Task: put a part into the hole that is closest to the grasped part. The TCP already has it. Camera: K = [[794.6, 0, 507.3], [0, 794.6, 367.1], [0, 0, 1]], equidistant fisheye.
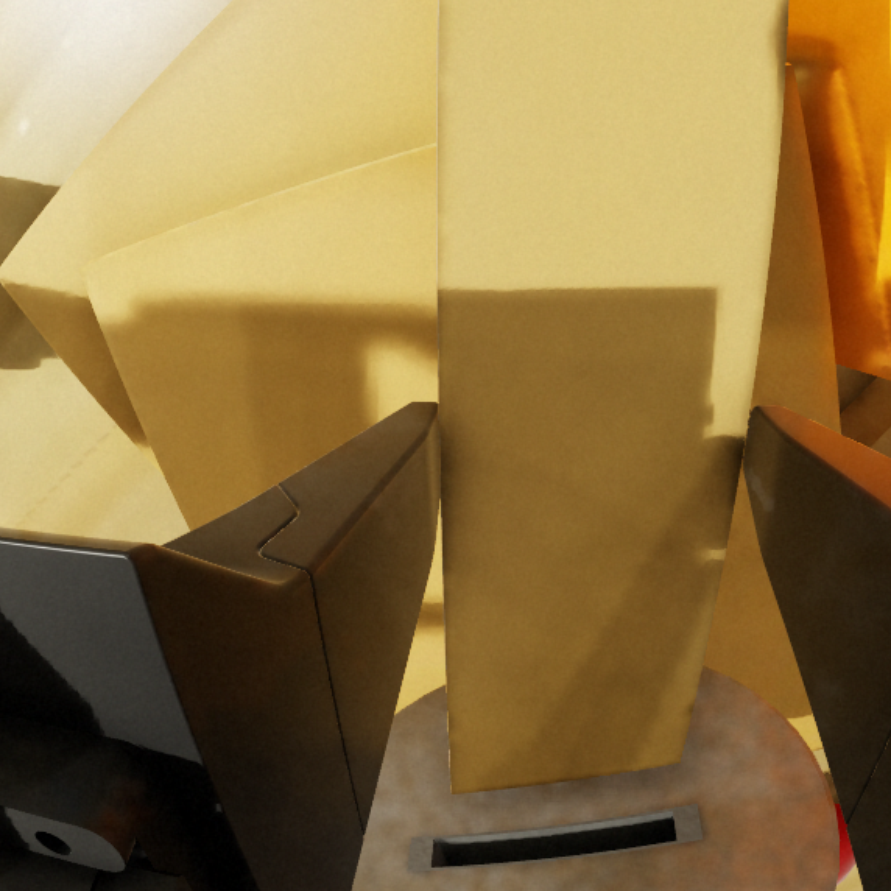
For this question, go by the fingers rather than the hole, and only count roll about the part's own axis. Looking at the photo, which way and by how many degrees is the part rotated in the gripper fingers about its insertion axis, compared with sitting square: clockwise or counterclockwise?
counterclockwise, 9.6°
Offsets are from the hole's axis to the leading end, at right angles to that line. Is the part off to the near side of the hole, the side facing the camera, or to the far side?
far
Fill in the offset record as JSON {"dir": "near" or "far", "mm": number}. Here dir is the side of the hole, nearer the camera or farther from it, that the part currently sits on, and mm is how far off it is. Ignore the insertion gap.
{"dir": "far", "mm": 4}
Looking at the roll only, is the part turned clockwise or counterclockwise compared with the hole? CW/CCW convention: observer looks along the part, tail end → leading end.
Counterclockwise
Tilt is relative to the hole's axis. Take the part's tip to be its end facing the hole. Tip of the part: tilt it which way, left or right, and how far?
14.7° to the right
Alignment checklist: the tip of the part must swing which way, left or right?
right
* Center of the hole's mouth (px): (551, 843)
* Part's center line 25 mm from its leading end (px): (577, 690)
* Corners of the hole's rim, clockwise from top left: (433, 838), (672, 811), (676, 840), (430, 867)
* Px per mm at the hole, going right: 5.0
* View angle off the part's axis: 38.1°
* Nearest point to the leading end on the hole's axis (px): (536, 807)
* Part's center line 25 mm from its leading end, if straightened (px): (540, 698)
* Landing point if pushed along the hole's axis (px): (579, 815)
